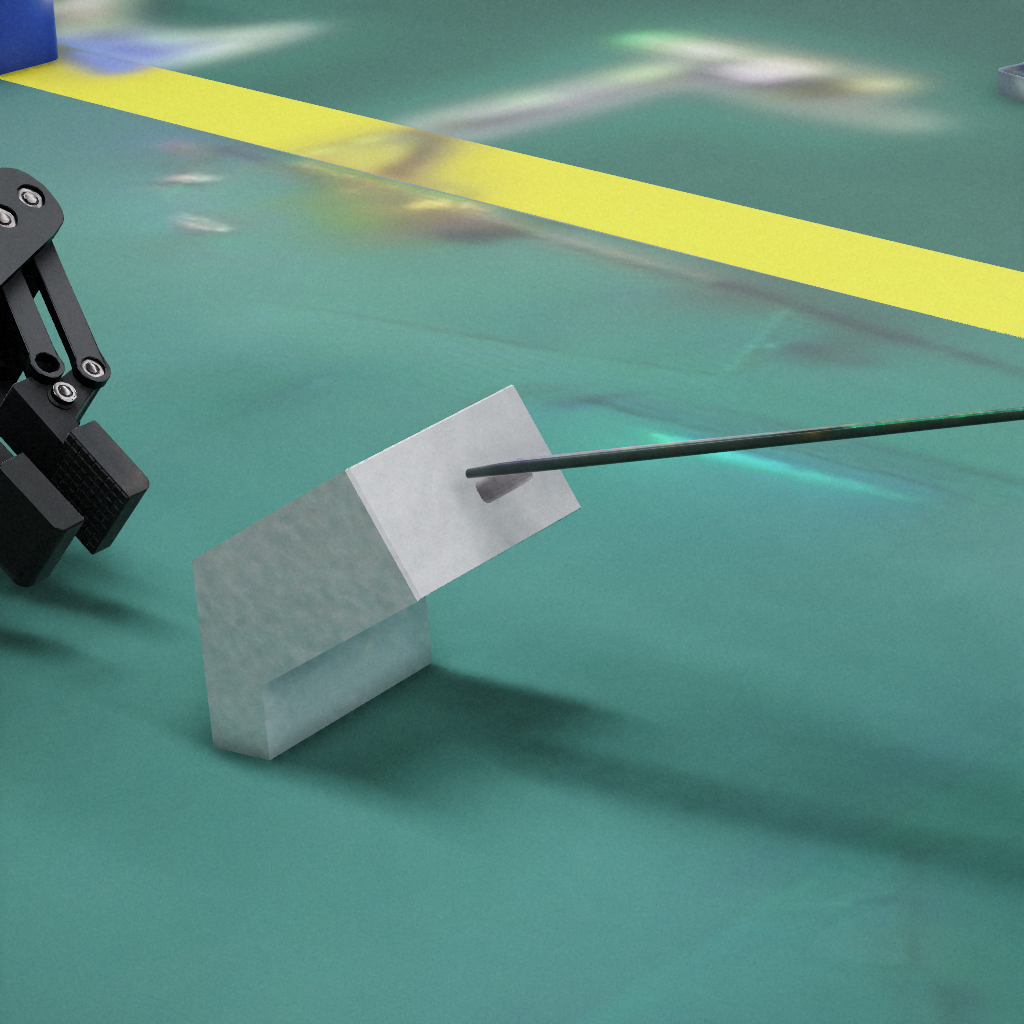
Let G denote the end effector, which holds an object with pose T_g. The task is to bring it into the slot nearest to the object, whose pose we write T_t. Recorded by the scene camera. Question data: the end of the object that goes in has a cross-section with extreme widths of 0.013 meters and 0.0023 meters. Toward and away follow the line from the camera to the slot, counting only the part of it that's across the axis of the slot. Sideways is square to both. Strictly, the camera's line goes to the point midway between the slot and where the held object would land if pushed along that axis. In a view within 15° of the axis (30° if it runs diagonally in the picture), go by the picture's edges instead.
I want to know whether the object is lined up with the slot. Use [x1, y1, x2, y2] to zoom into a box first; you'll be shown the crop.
[270, 190, 770, 690]
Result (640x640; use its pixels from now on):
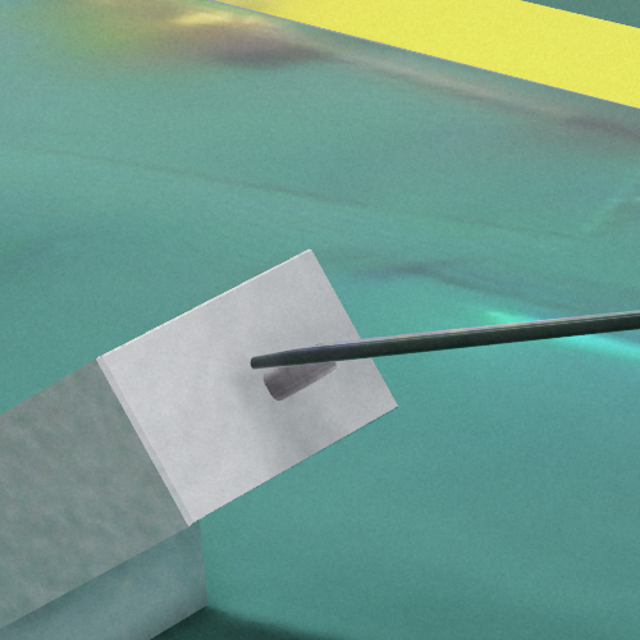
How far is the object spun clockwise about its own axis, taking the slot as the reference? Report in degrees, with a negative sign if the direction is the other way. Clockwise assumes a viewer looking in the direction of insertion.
12
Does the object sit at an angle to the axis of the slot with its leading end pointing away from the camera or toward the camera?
Toward
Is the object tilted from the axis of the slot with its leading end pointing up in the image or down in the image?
Up
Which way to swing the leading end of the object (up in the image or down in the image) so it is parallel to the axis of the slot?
Down
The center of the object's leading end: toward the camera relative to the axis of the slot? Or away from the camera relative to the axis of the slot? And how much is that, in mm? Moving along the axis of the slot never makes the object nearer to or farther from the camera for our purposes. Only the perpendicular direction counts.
Toward, 9.8 mm
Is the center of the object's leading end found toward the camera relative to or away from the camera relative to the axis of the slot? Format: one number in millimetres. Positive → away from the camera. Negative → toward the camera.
-9.8
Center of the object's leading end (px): [270, 359]
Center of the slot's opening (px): [300, 371]
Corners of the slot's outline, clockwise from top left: [259, 374], [323, 340], [339, 368], [275, 404]
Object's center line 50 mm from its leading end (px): [585, 326]
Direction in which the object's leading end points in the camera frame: [-0.82, 0.08, 0.56]
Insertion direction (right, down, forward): [-0.66, 0.36, 0.66]
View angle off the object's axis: 56°
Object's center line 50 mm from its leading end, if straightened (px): [522, 216]
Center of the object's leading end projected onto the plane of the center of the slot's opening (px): [246, 373]
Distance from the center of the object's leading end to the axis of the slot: 10.4 mm
